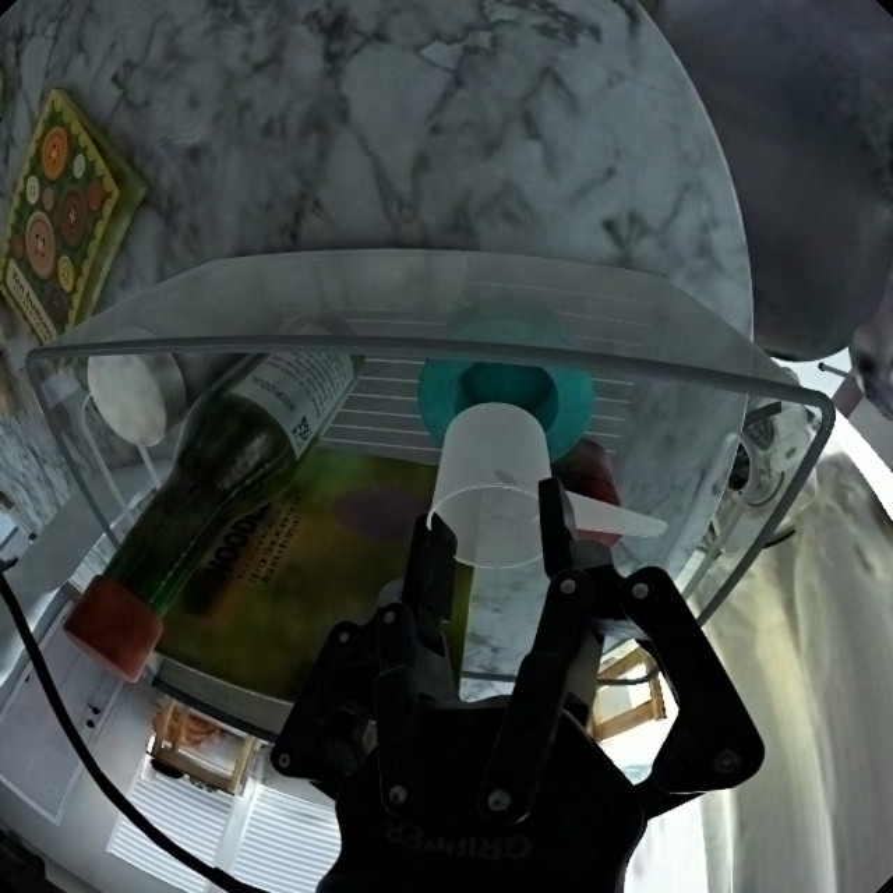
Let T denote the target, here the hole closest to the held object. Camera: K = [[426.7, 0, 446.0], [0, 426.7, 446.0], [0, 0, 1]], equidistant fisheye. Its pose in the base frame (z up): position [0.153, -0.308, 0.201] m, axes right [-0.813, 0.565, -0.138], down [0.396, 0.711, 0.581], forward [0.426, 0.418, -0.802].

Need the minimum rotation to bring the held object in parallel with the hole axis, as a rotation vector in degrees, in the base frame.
[5, -1, 0]

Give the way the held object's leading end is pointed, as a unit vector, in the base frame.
[-0.02, -0.08, -1.00]

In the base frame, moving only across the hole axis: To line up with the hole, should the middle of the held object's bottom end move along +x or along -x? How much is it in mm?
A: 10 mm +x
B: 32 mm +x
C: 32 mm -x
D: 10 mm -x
D

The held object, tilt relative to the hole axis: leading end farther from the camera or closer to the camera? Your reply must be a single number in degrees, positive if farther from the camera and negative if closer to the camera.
-4

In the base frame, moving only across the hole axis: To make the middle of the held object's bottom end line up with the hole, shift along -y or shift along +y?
-y

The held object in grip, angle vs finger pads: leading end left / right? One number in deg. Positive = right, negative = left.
0

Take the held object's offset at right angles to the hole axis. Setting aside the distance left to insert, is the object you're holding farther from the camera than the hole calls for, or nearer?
Farther

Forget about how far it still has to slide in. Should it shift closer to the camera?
Yes

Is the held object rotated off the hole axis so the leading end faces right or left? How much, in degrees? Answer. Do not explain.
left, 2 degrees

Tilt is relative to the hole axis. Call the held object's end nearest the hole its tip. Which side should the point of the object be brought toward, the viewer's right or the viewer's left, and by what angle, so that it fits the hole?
The viewer's right, 2°
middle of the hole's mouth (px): [505, 404]
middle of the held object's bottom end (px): [495, 443]
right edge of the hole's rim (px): [558, 407]
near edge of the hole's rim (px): [508, 354]
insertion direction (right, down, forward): [0.14, -0.58, 0.80]
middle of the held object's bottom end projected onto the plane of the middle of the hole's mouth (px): [496, 428]
